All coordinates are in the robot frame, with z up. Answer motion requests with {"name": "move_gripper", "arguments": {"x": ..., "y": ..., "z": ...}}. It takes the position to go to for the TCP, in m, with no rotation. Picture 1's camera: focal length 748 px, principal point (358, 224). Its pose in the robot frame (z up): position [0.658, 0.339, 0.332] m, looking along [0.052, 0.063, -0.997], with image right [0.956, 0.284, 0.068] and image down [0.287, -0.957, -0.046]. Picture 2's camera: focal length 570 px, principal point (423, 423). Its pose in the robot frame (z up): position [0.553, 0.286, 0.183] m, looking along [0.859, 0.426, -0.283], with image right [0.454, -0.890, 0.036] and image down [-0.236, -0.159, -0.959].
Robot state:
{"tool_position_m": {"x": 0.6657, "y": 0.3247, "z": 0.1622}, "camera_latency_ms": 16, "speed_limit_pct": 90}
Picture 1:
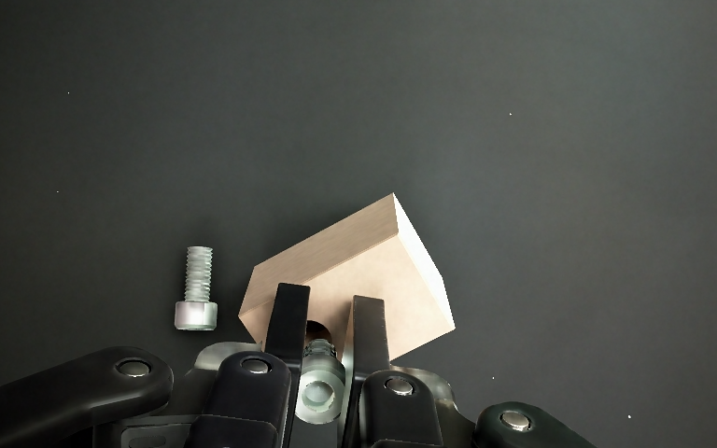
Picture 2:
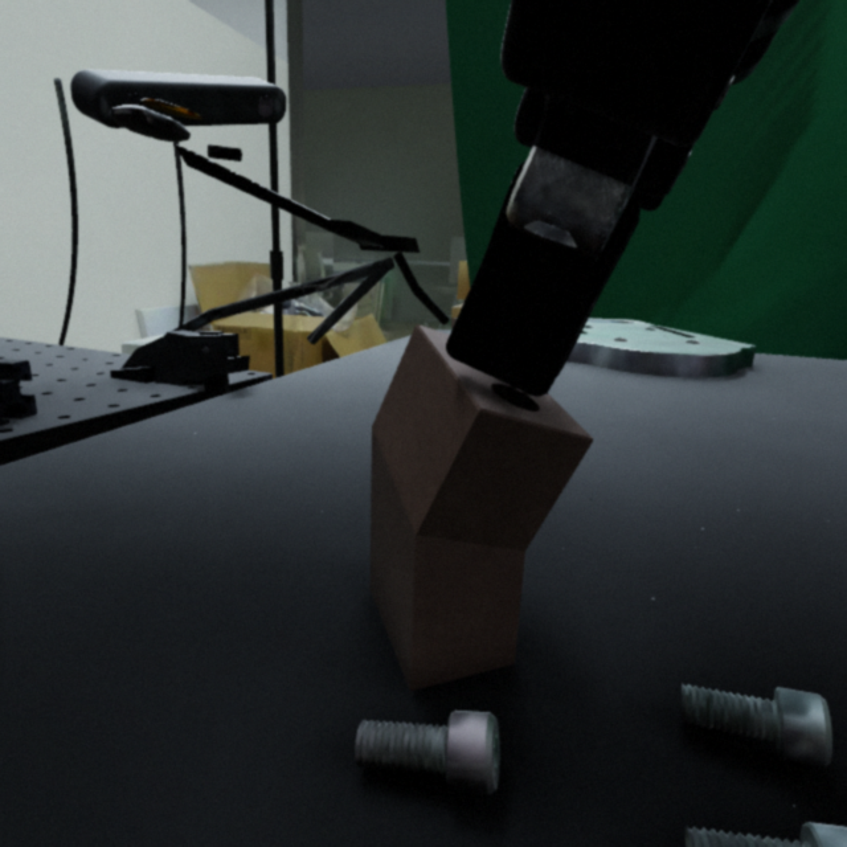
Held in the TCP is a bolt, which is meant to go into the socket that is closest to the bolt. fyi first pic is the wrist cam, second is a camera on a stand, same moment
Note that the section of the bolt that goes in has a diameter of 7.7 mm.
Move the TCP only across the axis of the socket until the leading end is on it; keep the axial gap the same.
{"name": "move_gripper", "arguments": {"x": 0.6625, "y": 0.3258, "z": 0.1628}}
